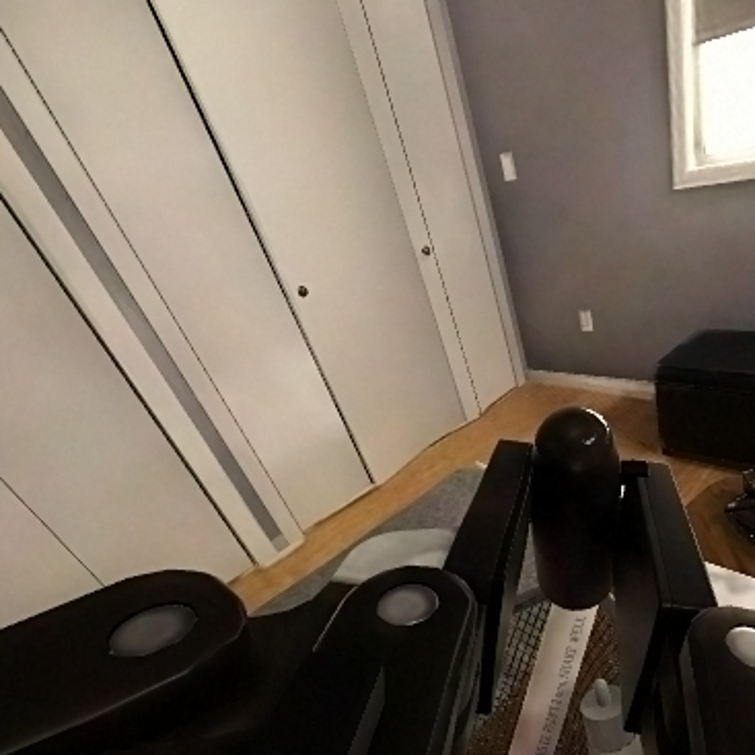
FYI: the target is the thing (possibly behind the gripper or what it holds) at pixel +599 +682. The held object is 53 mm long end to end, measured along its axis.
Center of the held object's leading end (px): (576, 572)
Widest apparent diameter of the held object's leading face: 79 px
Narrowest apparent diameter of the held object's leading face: 74 px
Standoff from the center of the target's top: 45.5 mm
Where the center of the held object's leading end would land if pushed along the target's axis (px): (608, 688)
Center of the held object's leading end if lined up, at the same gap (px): (565, 567)
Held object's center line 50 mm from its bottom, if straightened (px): (520, 375)

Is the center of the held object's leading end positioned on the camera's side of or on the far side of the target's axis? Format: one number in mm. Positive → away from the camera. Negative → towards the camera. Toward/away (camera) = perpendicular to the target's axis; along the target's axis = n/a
-2.6

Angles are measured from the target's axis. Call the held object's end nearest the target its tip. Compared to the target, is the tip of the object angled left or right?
Left.

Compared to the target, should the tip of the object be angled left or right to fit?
Right.

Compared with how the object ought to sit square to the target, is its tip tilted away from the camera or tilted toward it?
Away from the camera
